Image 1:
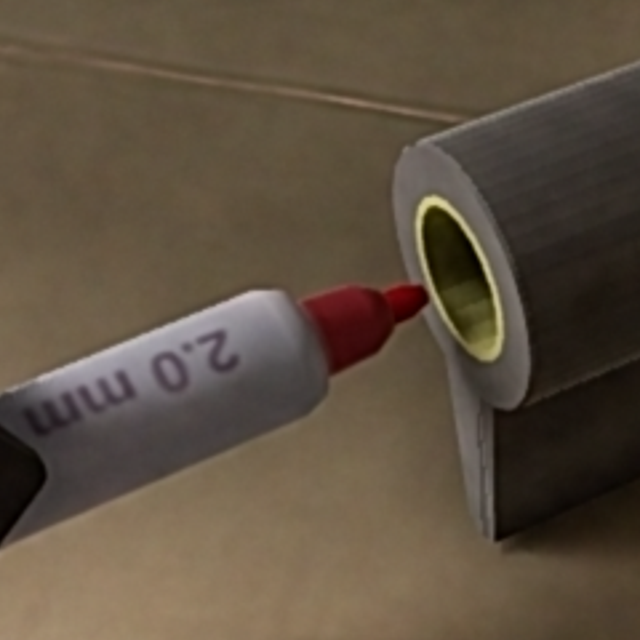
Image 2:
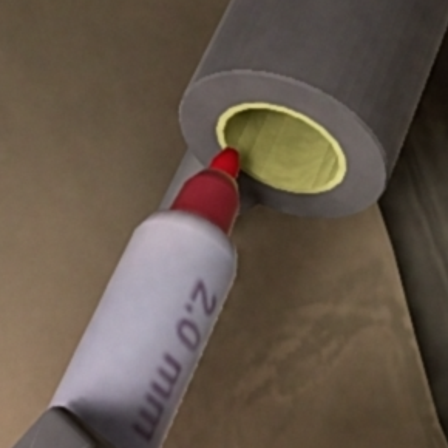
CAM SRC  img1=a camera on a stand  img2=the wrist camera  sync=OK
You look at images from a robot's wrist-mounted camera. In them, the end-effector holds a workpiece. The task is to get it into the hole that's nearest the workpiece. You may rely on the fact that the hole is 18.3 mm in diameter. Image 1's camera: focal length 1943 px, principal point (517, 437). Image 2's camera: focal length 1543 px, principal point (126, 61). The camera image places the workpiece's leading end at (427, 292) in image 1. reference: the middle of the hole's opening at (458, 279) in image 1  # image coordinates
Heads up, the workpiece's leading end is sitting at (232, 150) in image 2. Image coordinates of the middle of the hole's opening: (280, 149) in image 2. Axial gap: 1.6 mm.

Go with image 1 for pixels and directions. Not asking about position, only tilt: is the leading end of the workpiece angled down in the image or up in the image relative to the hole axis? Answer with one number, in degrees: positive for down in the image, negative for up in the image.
-1
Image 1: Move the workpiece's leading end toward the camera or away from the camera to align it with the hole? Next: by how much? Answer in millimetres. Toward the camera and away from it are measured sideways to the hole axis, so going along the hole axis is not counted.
7 mm toward
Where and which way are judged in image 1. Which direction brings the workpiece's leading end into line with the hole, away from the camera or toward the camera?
Toward
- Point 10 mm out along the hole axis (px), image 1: (382, 309)
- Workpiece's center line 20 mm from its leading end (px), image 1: (278, 354)
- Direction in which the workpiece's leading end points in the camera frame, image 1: [0.86, -0.39, 0.34]
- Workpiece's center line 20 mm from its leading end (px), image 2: (184, 255)
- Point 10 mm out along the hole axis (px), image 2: (258, 200)
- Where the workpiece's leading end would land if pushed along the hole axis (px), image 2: (236, 142)
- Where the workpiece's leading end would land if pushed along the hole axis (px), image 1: (439, 287)
